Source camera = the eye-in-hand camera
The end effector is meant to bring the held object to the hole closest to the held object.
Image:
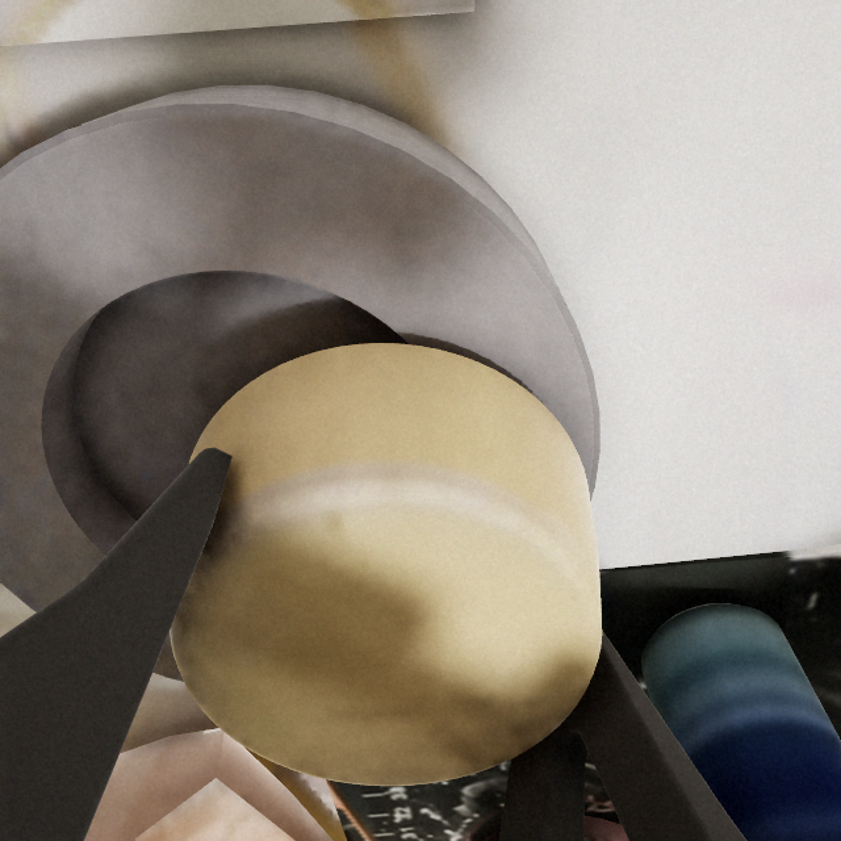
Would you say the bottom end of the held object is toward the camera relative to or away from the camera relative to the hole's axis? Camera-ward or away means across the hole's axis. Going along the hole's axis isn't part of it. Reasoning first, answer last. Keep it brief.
Leading end at (389, 524), hole at (258, 473)
Gap along the axis ≈ 3.2 mm
Pushed straight in, it lands at (389, 512)
Its miss has a component of 15.2 px away from the camera
Scale that way ≈ 4.91 px/mm
Offset = 15.2 / 4.91 = 3.1 mm
Answer: away
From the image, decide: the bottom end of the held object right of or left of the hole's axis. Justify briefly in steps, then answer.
Leading end at (389, 524), hole at (258, 473)
Gap along the axis ≈ 3.2 mm
Pushed straight in, it lands at (389, 512)
Its miss has a component of 136.0 px right
Scale that way ≈ 6.15 px/mm
Offset = 136.0 / 6.15 = 22.1 mm
Answer: right
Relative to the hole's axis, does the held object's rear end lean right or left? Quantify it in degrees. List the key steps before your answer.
Leading end at (389, 524)
20 mm back along its center line: (386, 616)
If it were straight, that would be at (383, 616)
The difference has a component of 3.2 px right
At about 7.18 px/mm, that's 3.2 / 7.18 = 0.4 mm
Its rear end leans asin(0.4 / 20) = 1° that way, so its leading end points left
Answer: right, 1°
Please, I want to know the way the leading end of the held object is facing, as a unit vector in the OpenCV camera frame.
[-0.02, -0.51, 0.86]
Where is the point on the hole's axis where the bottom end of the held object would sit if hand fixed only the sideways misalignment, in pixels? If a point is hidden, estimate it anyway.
(254, 485)
